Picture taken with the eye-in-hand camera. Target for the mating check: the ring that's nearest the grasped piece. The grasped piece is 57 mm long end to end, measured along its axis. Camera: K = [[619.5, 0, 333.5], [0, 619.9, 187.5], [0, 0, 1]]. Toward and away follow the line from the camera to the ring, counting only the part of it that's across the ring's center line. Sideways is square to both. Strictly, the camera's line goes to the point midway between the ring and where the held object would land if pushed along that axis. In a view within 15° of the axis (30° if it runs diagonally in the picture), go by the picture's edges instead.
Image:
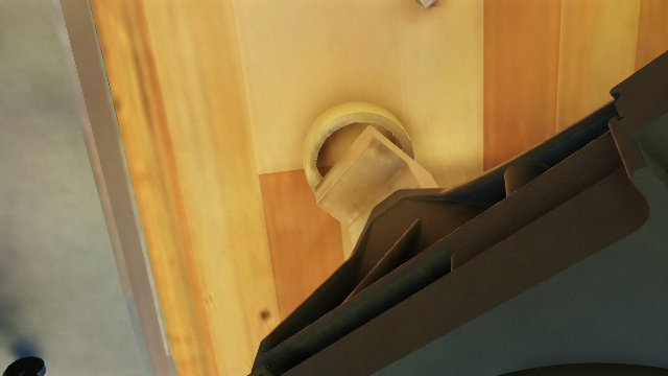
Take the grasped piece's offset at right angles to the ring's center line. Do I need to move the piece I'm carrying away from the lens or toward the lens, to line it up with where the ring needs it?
I need to move it toward the lens.

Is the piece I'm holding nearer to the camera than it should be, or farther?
It's farther than it should be.

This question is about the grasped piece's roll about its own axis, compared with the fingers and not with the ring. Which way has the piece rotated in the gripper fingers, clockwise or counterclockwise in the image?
Counterclockwise

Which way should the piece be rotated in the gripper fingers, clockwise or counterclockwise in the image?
Clockwise

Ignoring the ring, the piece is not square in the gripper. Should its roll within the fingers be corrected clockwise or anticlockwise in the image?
Clockwise

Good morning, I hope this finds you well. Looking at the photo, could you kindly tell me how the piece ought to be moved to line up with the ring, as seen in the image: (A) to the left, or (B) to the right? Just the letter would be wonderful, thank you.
A

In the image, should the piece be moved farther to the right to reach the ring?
No
